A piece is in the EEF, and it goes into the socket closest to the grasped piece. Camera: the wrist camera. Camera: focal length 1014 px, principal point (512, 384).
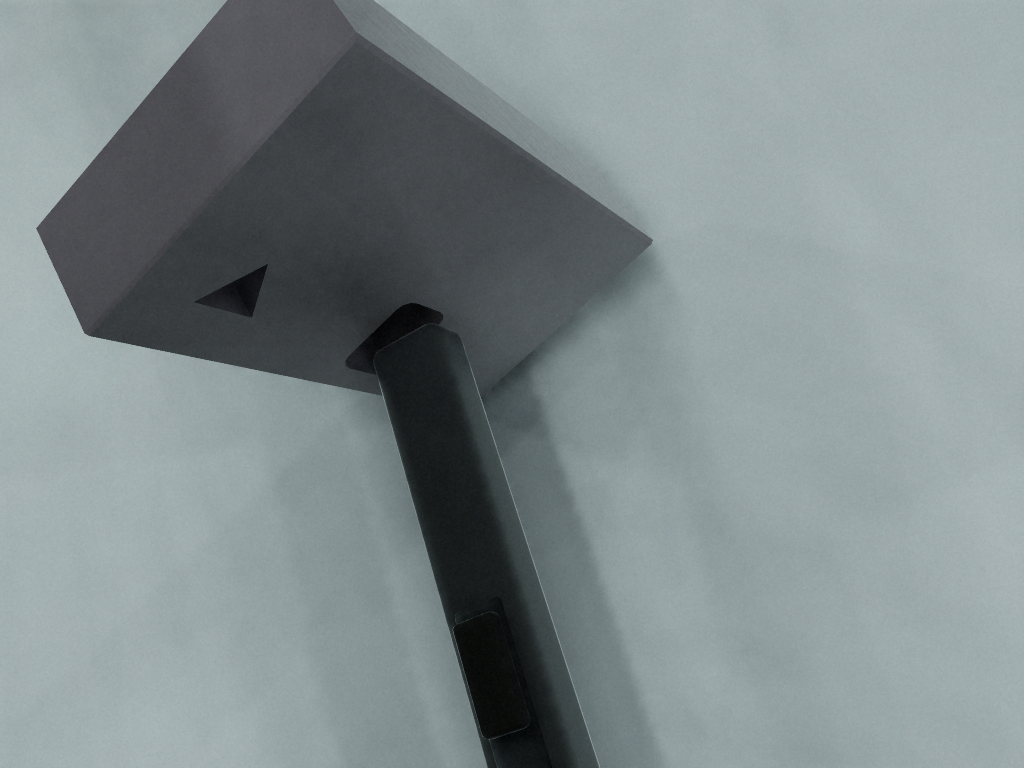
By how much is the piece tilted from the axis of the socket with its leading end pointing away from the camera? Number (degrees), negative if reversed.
-3
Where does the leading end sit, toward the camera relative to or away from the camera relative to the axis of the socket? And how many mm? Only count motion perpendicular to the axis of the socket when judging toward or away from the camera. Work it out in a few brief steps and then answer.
Leading end at (414, 340), socket at (394, 340)
Gap along the axis ≈ 3.6 mm
Pushed straight in, it lands at (403, 323)
Its miss has a component of 8.9 px toward the camera
Scale that way ≈ 3.04 px/mm
Offset = 8.9 / 3.04 = 2.9 mm
=> toward, 2.9 mm
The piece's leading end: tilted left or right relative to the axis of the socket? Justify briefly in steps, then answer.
Leading end at (414, 340)
50 mm back along its center line: (506, 646)
If it were straight, that would be at (582, 606)
The difference has a component of 86.8 px left
At about 7.13 px/mm, that's 86.8 / 7.13 = 12.2 mm
Its rear end leans asin(12.2 / 50) = 14° that way, so its leading end points right
=> right
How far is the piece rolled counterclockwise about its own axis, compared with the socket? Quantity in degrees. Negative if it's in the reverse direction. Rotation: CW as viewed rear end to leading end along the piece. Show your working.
Across its leading end, its midline runs from (383, 358) to (446, 321)
Matched to the socket, that would run from (383, 358) to (446, 321)
So it's rolled about 0°
=> 0
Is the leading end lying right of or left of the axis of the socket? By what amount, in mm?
right, 2.6 mm
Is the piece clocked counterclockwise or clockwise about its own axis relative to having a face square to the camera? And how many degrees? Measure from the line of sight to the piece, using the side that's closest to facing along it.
counterclockwise, 30 degrees
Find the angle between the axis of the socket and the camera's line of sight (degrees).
61 degrees
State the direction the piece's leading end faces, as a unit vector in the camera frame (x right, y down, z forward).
[-0.30, -0.88, 0.36]
